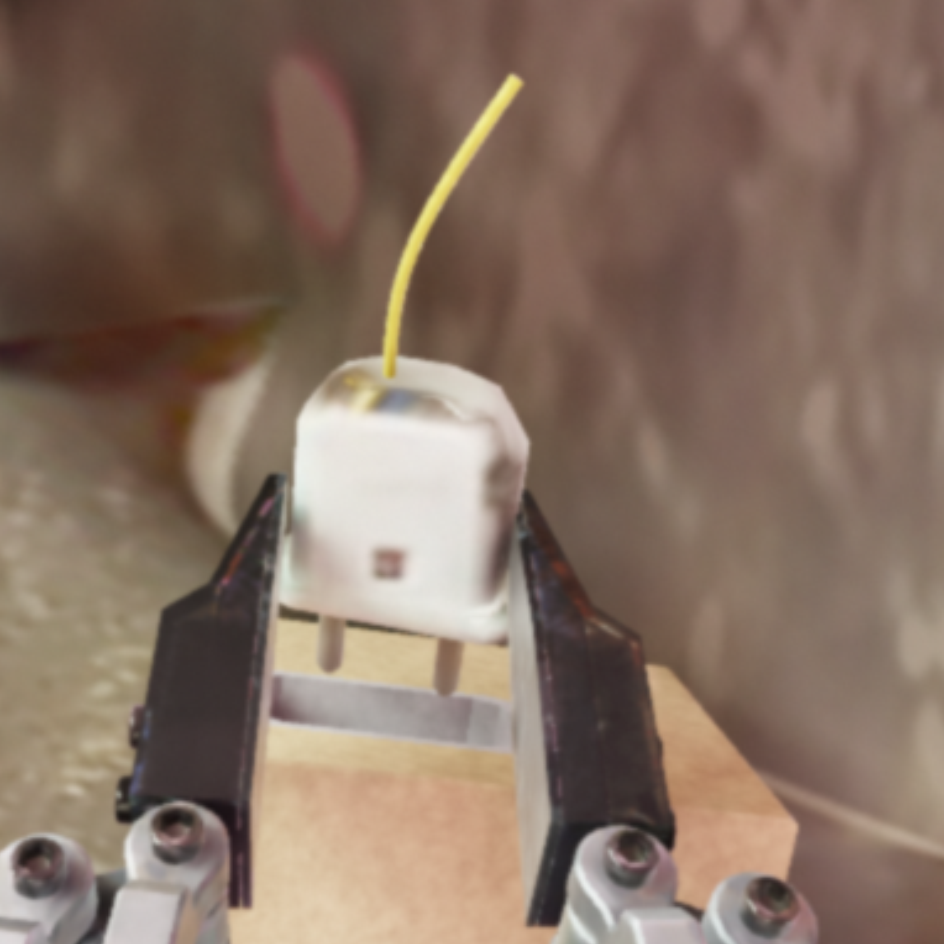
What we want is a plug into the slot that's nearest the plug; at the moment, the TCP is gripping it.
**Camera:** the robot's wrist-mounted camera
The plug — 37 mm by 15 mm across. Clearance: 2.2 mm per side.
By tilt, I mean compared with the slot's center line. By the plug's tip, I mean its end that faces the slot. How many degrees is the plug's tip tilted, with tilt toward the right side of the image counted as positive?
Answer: 2°

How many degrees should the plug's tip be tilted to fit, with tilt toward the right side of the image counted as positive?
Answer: -2°

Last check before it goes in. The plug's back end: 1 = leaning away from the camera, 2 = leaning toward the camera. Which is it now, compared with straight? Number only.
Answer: 2
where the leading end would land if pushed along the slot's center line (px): [381, 708]

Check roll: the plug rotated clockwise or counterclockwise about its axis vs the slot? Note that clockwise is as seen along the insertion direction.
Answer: clockwise

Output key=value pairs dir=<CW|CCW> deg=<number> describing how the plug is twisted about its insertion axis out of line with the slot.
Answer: dir=CW deg=13

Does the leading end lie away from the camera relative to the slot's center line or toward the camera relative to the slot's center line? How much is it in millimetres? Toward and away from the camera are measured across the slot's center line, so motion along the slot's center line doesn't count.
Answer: 0.2 mm away

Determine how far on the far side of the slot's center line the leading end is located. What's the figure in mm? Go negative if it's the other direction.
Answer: 0.2
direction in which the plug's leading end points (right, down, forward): [-0.06, 0.81, 0.58]
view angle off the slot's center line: 70°
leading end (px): [386, 680]
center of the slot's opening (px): [383, 709]

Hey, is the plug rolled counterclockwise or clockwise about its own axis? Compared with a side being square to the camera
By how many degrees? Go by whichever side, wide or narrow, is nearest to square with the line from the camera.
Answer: 7° clockwise

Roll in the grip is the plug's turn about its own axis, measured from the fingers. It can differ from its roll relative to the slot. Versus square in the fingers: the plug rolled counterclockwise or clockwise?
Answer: clockwise
